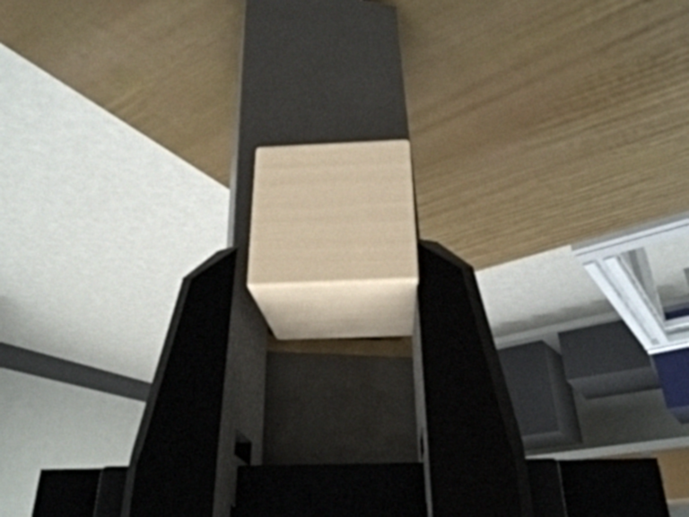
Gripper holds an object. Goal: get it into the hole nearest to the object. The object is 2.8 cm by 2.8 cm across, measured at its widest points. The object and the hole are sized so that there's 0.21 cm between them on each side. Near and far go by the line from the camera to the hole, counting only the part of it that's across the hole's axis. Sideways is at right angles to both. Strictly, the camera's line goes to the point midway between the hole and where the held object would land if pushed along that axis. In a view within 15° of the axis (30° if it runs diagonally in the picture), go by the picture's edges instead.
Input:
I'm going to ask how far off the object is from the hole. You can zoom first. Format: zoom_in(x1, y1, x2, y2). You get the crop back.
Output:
zoom_in(150, 147, 520, 517)
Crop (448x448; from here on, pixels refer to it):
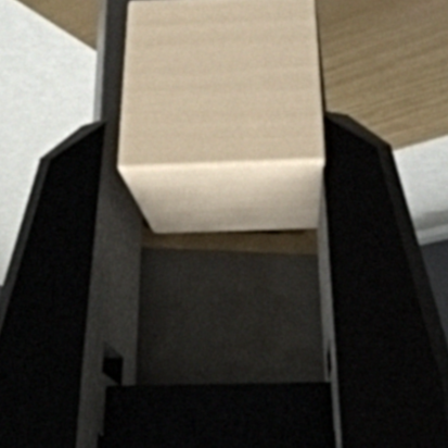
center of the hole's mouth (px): (223,155)
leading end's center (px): (235,154)
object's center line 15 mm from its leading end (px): (228,116)
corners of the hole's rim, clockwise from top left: (145,80), (294,93), (306,235), (142,227)
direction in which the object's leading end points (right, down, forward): [0.08, 0.43, 0.90]
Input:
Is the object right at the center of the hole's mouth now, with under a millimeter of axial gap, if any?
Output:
no
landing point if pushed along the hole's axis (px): (214,194)
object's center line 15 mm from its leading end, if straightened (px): (257,114)
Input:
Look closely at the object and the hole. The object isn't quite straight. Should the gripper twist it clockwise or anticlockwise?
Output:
anticlockwise
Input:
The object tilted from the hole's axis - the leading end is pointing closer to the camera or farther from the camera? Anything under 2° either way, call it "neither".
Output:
farther
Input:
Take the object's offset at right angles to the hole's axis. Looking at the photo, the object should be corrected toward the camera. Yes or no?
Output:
No
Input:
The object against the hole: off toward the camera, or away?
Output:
toward the camera
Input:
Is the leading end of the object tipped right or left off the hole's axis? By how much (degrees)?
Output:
15° right
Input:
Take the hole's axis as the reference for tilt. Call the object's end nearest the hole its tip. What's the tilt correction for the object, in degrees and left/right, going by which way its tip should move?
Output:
15° left
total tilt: 18°
